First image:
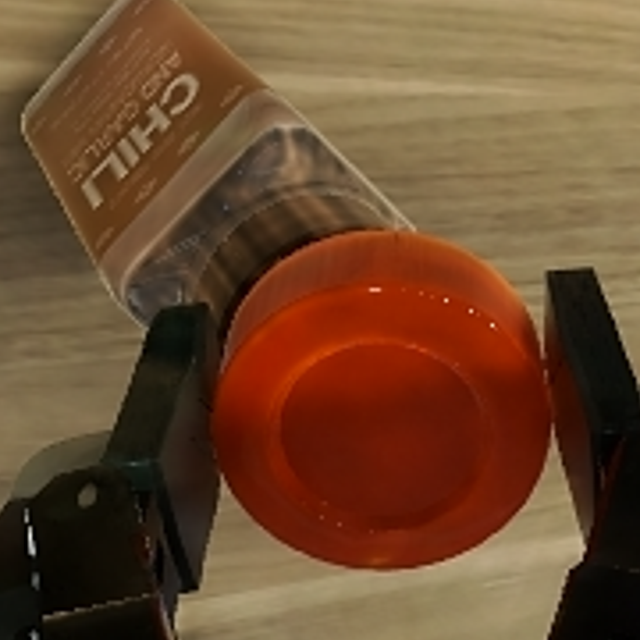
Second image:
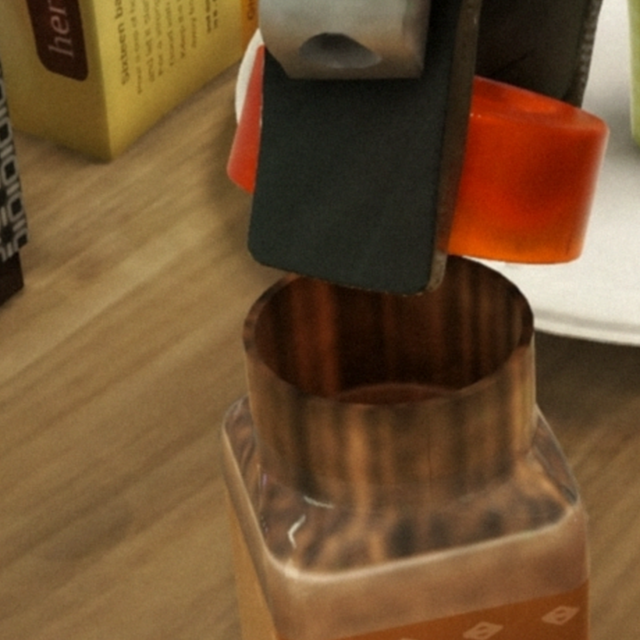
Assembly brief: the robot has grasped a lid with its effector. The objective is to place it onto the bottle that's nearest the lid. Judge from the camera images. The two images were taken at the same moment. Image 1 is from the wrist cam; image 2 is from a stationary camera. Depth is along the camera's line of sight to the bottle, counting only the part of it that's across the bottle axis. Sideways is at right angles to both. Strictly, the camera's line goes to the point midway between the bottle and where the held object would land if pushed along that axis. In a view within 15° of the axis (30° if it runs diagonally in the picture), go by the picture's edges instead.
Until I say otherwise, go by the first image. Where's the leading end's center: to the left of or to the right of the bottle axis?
right
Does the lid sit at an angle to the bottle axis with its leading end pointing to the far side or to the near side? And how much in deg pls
far side, 19°
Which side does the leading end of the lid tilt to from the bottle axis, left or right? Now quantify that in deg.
right, 19°
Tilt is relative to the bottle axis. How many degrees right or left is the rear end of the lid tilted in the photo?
19° left.
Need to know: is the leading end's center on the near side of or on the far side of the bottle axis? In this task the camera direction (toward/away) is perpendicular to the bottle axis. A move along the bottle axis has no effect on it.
near side
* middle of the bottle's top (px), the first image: (329, 336)
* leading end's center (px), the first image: (381, 377)
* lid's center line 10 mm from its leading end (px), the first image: (380, 414)
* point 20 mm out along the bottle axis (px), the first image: (386, 406)
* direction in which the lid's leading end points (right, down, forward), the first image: [0.07, -0.50, 0.87]
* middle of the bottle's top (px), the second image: (387, 325)
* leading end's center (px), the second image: (403, 212)
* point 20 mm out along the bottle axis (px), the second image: (379, 190)
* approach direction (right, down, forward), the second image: [0.09, 0.80, 0.59]
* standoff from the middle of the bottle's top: 18 mm
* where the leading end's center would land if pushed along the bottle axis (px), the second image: (409, 332)
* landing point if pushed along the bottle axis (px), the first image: (331, 317)
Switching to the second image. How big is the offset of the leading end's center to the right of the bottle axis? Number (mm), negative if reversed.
3
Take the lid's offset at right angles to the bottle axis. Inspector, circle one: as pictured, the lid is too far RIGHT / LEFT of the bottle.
Right
